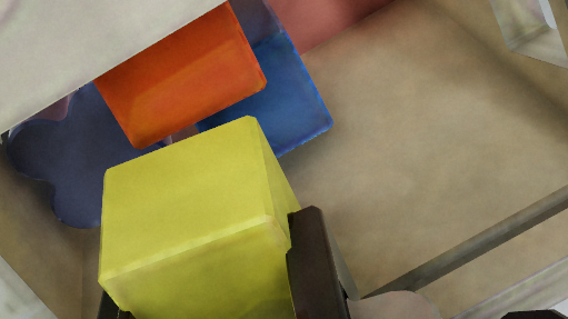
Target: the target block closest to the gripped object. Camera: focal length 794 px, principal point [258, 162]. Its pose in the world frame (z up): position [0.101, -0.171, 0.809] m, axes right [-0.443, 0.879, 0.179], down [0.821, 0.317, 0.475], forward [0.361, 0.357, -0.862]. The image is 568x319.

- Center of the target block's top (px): [257, 109]
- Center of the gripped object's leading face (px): [209, 195]
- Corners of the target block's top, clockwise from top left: [171, 91], [285, 27], [337, 127], [232, 185]
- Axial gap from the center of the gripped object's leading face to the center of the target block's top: 36 mm
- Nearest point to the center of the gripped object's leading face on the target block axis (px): [290, 186]
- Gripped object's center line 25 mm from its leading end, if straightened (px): [228, 272]
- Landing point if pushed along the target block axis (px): [189, 116]
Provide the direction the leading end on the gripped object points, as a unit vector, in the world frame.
[-0.18, -0.02, -0.98]
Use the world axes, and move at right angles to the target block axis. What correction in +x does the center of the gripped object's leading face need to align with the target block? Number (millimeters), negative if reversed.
-7
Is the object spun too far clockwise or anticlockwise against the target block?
clockwise
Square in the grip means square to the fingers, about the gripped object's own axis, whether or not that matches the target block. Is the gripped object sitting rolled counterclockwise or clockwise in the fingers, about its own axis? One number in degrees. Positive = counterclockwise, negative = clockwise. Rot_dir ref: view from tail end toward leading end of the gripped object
-0.7
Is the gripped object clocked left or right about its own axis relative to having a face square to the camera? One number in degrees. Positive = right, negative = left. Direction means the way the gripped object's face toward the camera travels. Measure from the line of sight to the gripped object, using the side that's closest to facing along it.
-19.2
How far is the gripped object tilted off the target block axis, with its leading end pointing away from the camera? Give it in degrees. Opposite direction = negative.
-8.6
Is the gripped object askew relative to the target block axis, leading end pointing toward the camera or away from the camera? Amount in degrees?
Toward, 8.6°
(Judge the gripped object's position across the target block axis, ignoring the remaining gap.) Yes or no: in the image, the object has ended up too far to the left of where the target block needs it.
Yes
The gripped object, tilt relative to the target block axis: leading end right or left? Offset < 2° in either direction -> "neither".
Right
